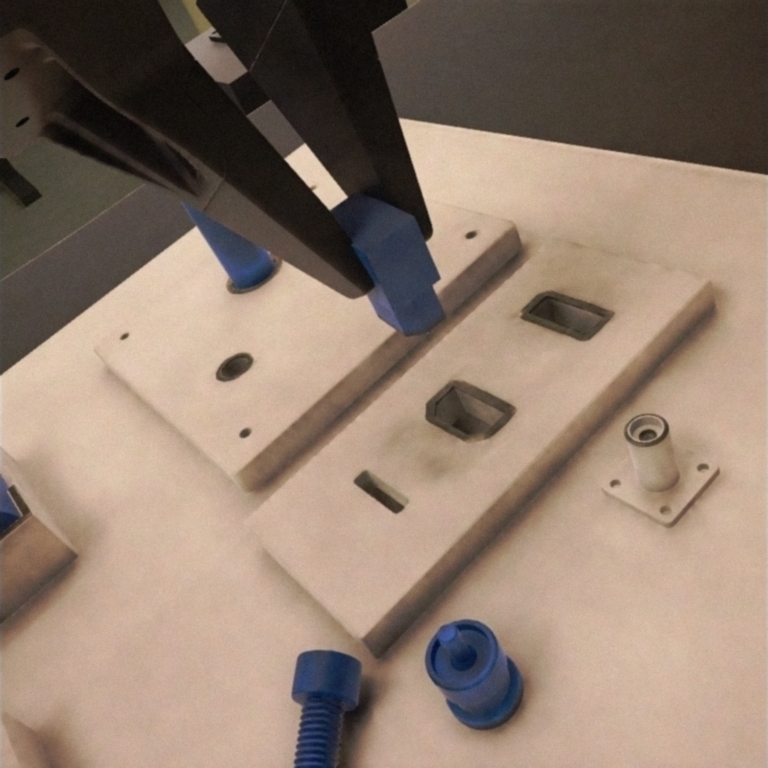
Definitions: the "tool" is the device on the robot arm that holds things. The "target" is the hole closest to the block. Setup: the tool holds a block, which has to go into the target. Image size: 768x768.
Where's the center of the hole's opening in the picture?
(465, 412)
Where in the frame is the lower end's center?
(407, 315)
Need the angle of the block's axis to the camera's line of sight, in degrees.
54°
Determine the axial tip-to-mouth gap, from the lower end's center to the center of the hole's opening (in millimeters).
31 mm
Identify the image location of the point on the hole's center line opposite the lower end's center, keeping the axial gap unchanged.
(418, 314)
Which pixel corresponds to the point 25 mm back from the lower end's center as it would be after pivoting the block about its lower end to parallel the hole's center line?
(361, 220)
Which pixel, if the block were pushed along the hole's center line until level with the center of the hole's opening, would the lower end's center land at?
(454, 412)
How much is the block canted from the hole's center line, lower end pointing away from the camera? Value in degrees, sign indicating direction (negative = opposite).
1
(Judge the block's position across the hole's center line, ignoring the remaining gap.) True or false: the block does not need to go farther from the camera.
True
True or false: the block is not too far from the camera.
False
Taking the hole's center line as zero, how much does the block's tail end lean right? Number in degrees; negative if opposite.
0
